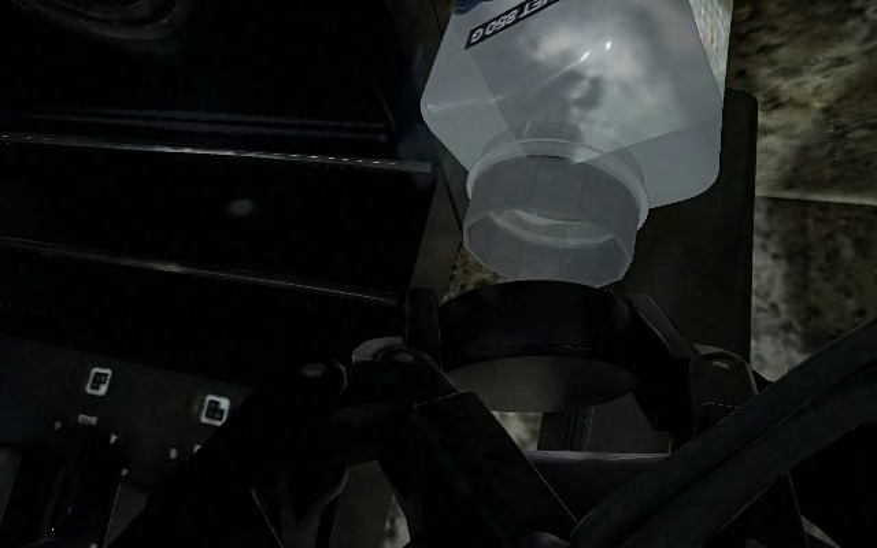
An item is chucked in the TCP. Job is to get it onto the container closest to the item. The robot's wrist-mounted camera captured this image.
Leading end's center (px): (528, 322)
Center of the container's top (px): (543, 253)
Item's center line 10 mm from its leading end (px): (530, 356)
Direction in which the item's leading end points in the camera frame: [0.02, -0.89, 0.46]
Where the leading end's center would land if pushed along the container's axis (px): (541, 257)
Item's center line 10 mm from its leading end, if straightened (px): (521, 356)
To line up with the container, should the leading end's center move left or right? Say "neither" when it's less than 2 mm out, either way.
neither
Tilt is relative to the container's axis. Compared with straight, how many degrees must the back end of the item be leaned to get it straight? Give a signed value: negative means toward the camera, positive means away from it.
+2°
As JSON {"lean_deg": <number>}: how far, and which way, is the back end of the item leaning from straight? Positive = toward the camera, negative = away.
{"lean_deg": 2}
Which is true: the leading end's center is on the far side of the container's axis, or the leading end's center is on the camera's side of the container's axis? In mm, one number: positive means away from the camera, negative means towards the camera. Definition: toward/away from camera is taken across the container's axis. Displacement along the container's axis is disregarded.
3.1
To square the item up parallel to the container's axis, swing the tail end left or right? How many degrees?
14° left
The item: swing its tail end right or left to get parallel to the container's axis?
Left
